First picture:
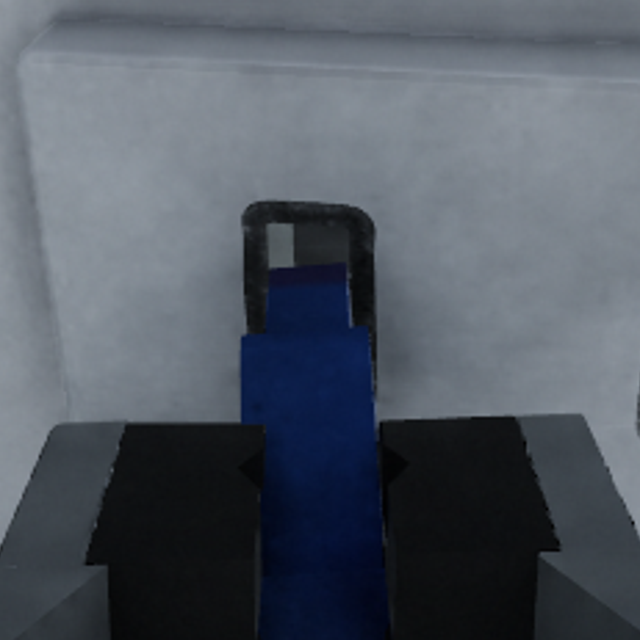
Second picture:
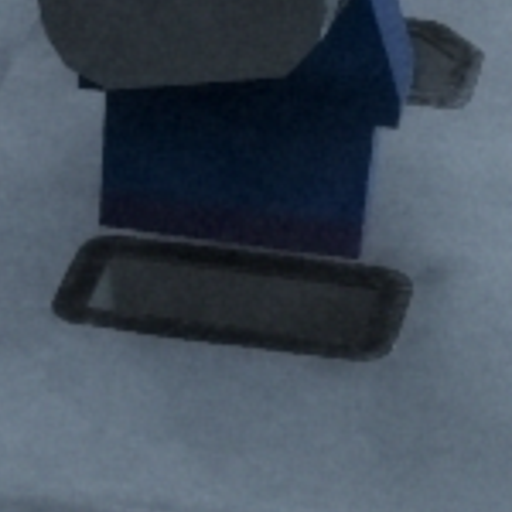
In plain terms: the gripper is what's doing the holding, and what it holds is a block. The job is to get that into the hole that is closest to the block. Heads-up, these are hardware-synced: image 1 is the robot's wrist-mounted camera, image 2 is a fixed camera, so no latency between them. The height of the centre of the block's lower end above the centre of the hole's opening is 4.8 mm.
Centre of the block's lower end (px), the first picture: x=318, y=348
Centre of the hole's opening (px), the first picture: x=310, y=315
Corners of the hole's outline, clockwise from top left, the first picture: x=263, y=222, x=349, y=227, x=353, y=401, x=274, y=395
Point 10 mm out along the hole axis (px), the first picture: x=289, y=389
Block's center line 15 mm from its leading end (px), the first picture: x=318, y=483
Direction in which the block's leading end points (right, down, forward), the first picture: [-0.06, -0.44, 0.90]
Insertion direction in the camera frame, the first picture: [0.12, -0.41, 0.91]
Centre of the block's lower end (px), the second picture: x=235, y=226
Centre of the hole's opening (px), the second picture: x=232, y=295
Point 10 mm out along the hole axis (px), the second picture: x=233, y=171
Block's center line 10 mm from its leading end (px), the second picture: x=247, y=89
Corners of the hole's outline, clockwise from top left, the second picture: x=110, y=251, x=379, y=283, x=360, y=342, x=83, y=308
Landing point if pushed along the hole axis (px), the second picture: x=235, y=284
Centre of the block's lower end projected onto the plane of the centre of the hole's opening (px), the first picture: x=326, y=314
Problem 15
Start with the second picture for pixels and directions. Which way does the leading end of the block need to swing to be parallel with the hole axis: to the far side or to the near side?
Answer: Far side
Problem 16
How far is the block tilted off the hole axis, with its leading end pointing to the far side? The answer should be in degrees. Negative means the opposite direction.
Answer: -9.3
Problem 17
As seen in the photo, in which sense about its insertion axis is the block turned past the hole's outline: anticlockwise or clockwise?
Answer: anticlockwise
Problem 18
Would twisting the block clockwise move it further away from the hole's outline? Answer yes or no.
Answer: No
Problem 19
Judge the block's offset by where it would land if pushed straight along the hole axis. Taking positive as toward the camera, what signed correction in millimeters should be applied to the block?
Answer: +1.5 mm
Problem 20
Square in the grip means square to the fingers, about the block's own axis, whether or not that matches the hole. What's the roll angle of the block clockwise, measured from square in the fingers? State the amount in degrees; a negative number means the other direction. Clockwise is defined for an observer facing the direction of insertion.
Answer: -6.0
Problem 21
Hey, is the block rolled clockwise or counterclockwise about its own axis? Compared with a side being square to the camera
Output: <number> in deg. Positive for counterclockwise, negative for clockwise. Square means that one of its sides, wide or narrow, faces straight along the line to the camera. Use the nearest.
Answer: -6.4
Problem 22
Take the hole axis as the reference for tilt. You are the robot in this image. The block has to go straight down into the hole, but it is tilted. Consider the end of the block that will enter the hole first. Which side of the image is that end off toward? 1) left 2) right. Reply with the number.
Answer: 1
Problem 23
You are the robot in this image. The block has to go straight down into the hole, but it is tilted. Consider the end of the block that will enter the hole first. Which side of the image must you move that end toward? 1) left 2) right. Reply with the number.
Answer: 2
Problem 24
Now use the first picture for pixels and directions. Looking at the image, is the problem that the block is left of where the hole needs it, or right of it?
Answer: It's right of it.
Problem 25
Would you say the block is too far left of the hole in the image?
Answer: No
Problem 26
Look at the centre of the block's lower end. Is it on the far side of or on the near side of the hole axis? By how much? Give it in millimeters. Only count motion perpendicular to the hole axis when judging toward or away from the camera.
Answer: 0.5 mm to the near side
